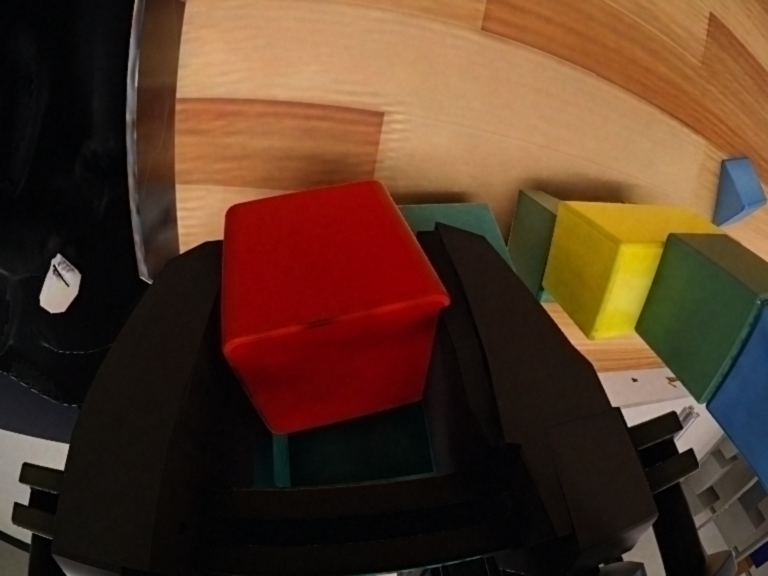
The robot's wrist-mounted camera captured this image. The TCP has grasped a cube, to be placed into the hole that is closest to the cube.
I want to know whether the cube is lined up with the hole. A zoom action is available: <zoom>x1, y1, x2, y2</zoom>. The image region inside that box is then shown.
<zoom>140, 146, 570, 576</zoom>
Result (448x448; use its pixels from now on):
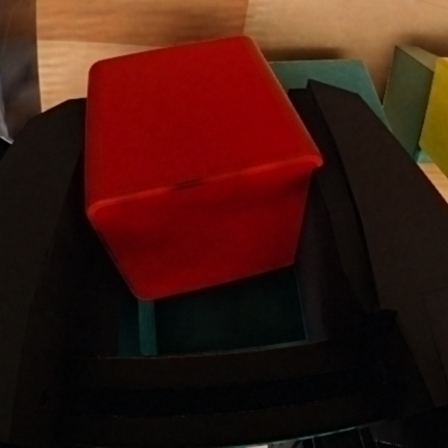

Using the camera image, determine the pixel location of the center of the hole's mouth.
(222,261)

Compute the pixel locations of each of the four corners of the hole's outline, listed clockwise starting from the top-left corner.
(137,190), (293,177), (323,336), (140,355)

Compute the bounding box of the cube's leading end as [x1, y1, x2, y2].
[123, 147, 299, 303]

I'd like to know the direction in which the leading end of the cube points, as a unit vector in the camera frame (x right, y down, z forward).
[-0.02, 0.70, 0.72]

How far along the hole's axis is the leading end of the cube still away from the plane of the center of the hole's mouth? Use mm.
5.3 mm

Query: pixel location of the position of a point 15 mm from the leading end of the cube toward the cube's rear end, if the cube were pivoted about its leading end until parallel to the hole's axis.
(195,179)

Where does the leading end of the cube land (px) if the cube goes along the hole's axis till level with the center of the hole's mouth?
(203,226)

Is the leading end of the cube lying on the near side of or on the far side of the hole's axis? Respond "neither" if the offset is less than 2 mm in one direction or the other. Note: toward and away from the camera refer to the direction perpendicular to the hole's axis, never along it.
Far side

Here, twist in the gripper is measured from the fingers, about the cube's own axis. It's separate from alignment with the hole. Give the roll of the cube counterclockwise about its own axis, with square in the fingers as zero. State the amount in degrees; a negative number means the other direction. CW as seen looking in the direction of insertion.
+10

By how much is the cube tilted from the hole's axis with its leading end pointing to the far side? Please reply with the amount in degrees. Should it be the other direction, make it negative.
-12

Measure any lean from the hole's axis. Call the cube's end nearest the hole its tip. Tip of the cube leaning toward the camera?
Yes

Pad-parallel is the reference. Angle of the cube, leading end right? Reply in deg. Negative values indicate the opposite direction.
0

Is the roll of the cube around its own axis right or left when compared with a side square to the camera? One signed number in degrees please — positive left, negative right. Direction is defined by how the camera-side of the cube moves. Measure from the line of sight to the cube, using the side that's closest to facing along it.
-5

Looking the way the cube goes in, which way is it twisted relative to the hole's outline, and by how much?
Counterclockwise, 9°
